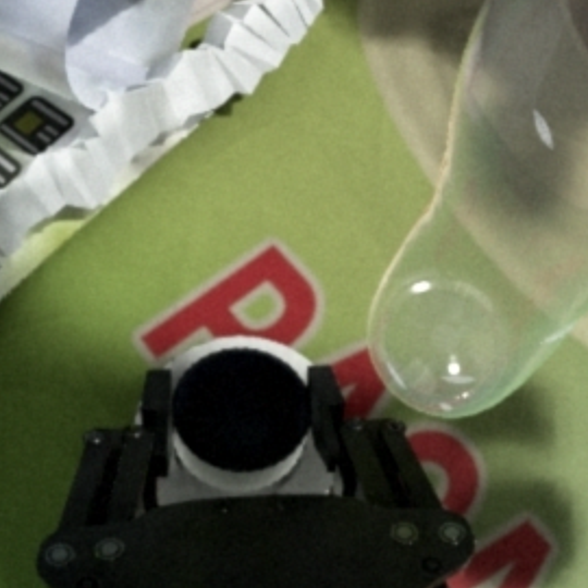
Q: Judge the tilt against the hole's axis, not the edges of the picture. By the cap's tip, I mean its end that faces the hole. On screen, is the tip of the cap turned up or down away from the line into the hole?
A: down
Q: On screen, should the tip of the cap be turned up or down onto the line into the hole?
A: up
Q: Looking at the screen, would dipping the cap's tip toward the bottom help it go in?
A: No
